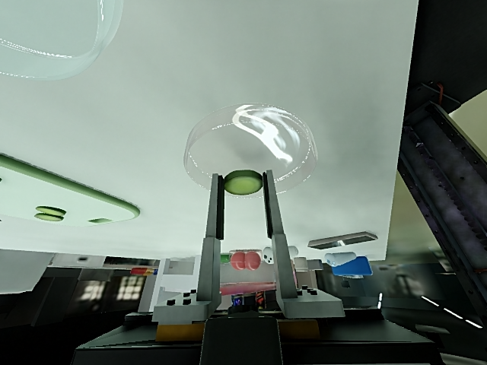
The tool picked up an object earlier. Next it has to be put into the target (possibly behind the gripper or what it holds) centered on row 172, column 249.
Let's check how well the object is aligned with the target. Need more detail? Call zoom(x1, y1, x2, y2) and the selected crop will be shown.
zoom(130, 40, 380, 290)
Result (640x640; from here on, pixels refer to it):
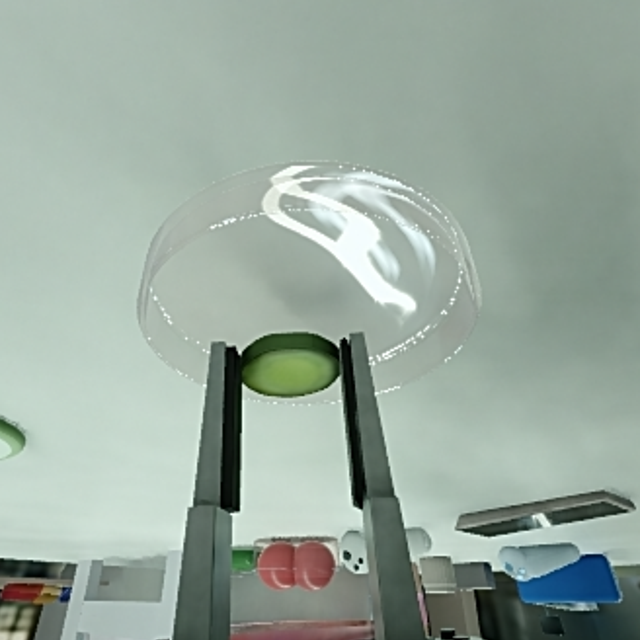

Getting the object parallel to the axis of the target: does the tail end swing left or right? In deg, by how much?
left, 2°

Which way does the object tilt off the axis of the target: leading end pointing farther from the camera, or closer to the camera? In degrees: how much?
farther, 2°

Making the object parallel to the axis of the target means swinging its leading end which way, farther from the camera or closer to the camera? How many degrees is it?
closer, 2°

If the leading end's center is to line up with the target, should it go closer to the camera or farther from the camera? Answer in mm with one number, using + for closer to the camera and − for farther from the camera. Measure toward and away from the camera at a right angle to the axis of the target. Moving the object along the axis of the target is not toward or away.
0.8

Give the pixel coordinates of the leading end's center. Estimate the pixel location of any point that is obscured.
(290, 360)

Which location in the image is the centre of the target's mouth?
(307, 338)

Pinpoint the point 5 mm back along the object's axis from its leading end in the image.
(290, 374)

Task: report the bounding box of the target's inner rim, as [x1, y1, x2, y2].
[144, 213, 475, 403]

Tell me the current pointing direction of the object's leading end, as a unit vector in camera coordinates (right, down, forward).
[-0.03, -0.85, 0.52]

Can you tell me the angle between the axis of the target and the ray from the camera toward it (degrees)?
57°

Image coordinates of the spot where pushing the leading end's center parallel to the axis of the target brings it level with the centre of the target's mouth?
(290, 340)

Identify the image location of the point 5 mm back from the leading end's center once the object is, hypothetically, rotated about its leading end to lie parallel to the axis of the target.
(290, 374)
